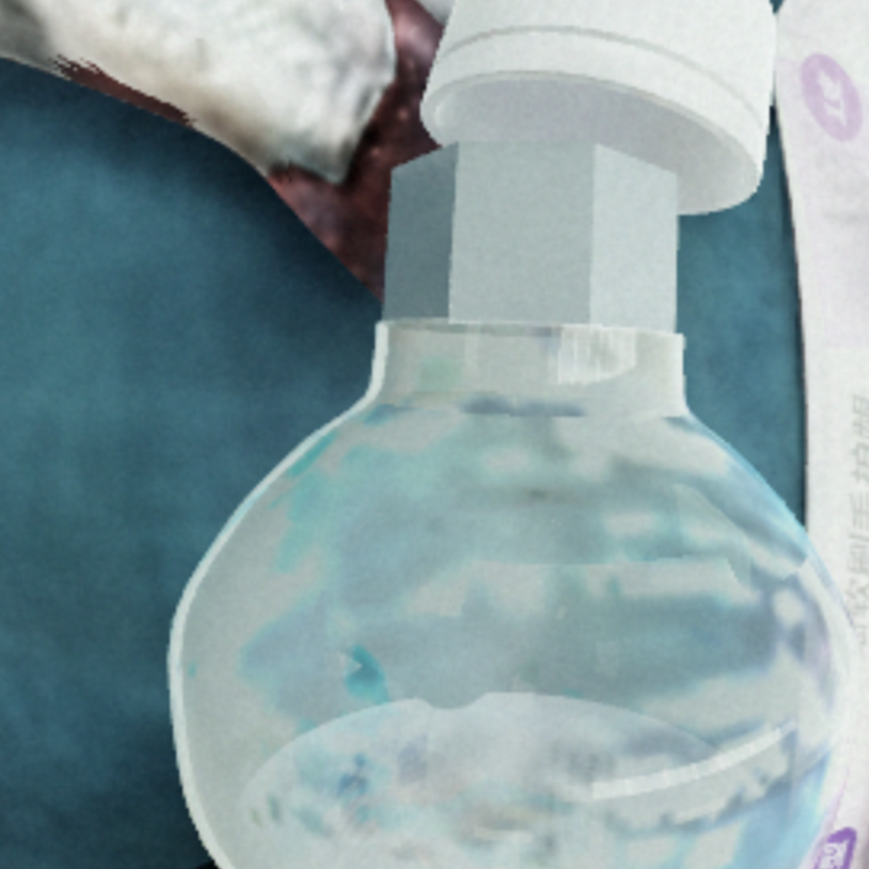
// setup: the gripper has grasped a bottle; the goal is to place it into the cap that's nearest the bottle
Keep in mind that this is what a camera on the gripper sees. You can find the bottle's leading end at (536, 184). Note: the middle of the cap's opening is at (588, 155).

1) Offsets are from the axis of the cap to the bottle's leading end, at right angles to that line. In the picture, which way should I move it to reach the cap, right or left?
right
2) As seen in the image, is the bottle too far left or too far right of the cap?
Too far left
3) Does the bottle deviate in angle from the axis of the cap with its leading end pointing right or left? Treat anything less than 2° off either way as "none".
Left
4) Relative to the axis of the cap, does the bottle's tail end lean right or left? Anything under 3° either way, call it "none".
Right
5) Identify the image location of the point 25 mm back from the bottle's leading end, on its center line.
(524, 473)
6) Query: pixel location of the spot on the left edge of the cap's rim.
(435, 124)
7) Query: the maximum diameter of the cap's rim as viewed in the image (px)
316
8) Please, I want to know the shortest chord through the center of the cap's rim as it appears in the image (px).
116
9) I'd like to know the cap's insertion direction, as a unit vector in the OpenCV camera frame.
[0.22, -0.98, 0.02]
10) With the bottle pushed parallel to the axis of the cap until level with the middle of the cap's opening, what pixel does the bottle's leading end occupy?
(545, 146)
